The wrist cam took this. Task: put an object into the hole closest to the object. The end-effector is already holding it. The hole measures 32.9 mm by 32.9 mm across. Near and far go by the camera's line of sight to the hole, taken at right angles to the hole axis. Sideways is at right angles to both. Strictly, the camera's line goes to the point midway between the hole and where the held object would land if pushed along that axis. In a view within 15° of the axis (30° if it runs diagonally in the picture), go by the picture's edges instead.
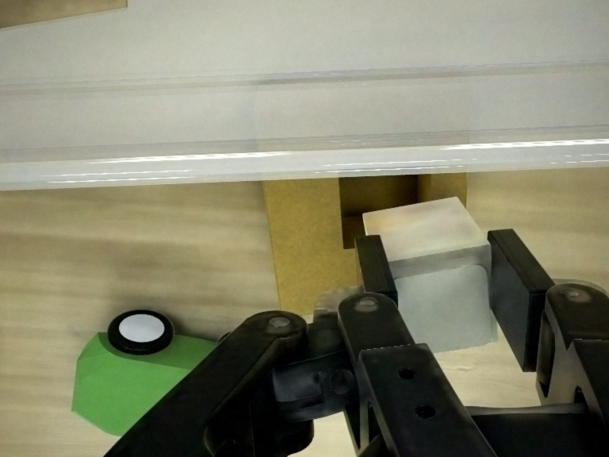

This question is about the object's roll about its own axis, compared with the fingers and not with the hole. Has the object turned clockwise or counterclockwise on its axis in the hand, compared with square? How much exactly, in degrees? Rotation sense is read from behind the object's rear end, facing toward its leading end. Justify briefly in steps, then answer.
Across its leading end, its midline runs from (369, 255) to (461, 239)
Square in the fingers, that would run from (368, 250) to (461, 244)
So it's rolled about 7° counterclockwise
Final answer: 7° counterclockwise
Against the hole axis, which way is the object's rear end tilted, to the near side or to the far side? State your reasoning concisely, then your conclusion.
If it were straight, the object would be seen about 33° from end-on
It's seen about 27° from end-on
Its rear end leans 33 - 27 = 6° to the near side, so its leading end points to the far side
Final answer: Near side
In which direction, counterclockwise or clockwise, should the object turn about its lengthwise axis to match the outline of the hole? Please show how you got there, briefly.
Across its leading end, its midline runs from (369, 255) to (461, 239)
Matched to the hole, that would run from (368, 250) to (461, 243)
So it's rolled about 6° counterclockwise
Final answer: Clockwise
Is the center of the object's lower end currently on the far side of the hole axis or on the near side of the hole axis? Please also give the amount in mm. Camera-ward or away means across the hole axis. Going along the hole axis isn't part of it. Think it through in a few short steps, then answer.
Leading end at (415, 247), hole at (385, 207)
Gap along the axis ≈ 18.1 mm
Pushed straight in, it lands at (406, 222)
Its miss has a component of 20.7 px to the far side
Scale that way ≈ 2.38 px/mm
Offset = 20.7 / 2.38 = 8.7 mm
Final answer: 8.7 mm to the far side
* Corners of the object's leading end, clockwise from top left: (362, 213), (457, 195), (465, 279), (375, 294)
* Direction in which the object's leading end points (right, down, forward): [0.01, -0.39, 0.92]
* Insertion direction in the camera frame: [-0.01, -0.48, 0.88]
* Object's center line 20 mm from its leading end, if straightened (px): (426, 279)
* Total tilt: 6°
